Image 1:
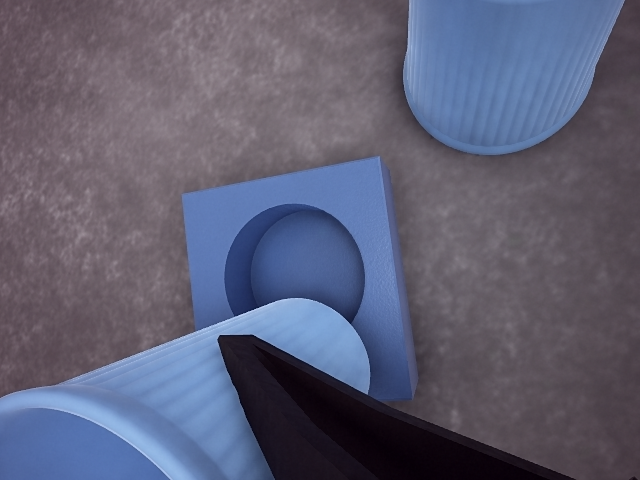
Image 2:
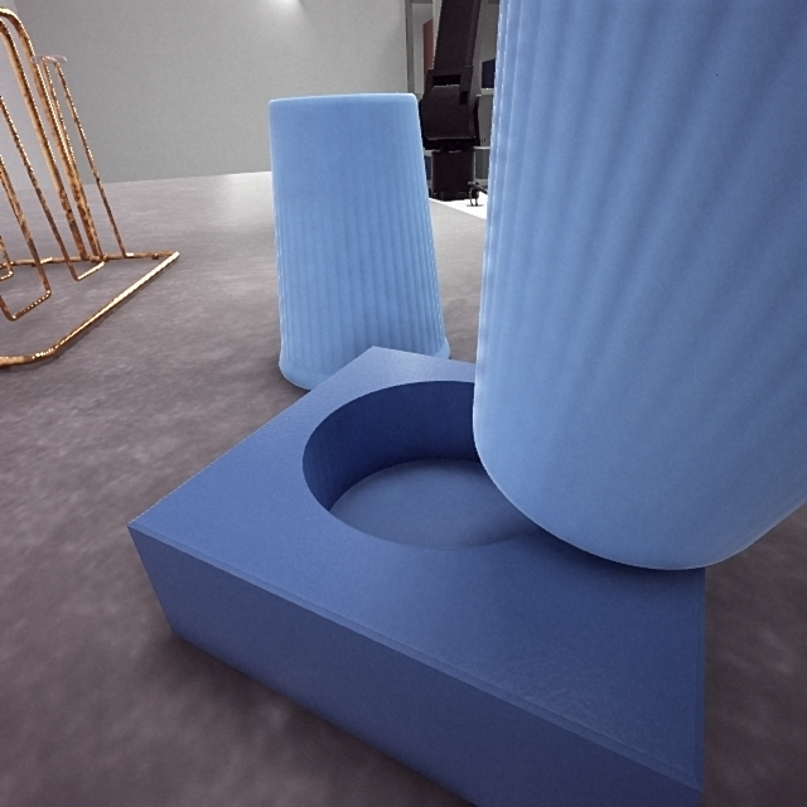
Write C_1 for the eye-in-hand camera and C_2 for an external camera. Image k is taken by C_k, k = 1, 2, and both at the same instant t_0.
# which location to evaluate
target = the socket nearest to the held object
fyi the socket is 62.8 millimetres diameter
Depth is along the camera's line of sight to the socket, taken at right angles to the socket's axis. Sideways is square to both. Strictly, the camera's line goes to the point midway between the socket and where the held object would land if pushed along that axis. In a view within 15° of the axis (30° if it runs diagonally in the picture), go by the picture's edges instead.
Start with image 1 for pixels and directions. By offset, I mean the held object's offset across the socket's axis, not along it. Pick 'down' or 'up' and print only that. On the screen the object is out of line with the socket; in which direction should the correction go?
up

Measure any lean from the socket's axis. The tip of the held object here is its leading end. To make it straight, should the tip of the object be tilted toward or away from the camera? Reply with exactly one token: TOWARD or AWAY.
AWAY

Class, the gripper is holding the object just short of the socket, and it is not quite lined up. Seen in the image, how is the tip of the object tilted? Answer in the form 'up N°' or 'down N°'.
up 9°
